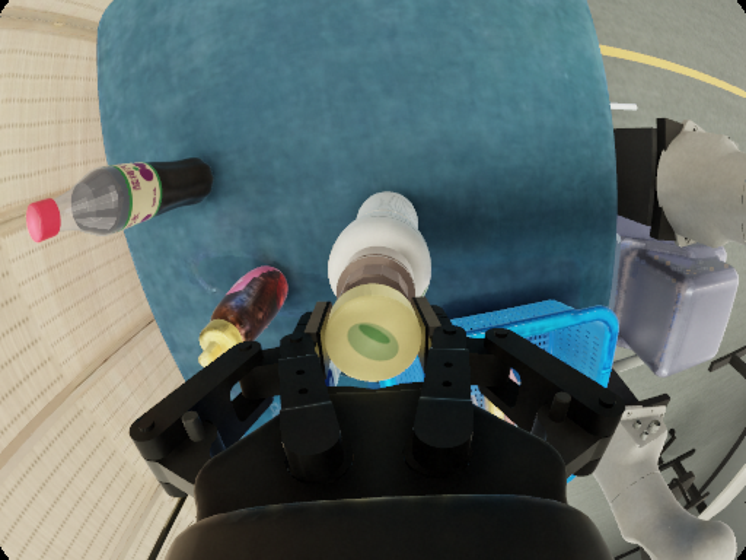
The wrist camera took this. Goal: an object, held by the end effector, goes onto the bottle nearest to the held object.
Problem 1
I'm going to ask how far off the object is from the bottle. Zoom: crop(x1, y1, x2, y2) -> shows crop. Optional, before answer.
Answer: crop(300, 250, 460, 410)
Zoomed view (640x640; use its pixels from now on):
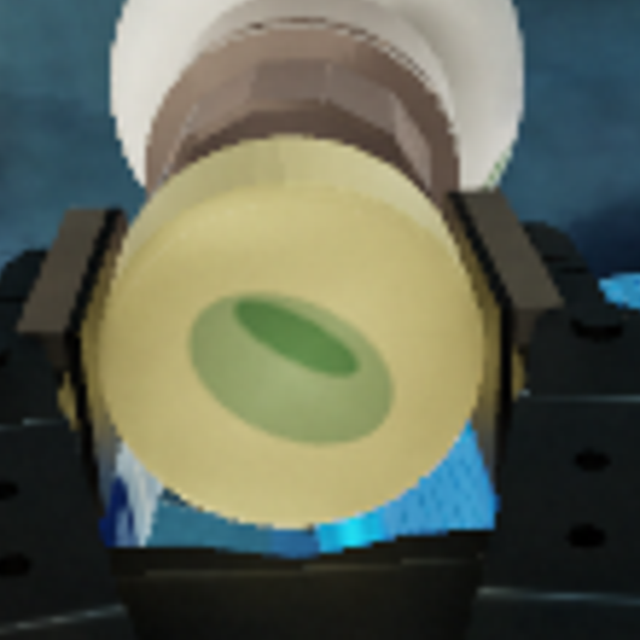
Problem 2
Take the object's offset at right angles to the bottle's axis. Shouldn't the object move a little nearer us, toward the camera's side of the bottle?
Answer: Yes
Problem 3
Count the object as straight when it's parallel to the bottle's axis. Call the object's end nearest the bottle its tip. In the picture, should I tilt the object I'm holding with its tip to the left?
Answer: No
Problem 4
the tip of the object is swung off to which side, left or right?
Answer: left
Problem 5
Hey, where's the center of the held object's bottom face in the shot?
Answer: (288, 300)
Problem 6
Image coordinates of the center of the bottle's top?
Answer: (293, 230)
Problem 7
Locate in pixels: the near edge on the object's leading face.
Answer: (313, 134)
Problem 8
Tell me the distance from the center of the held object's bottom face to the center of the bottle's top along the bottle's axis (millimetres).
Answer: 10 mm
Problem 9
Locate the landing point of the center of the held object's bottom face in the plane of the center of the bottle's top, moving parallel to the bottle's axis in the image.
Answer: (294, 260)
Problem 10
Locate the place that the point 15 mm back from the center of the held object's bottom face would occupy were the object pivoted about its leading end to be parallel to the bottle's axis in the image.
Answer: (277, 370)
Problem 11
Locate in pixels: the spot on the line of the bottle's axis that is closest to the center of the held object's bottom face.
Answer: (287, 268)
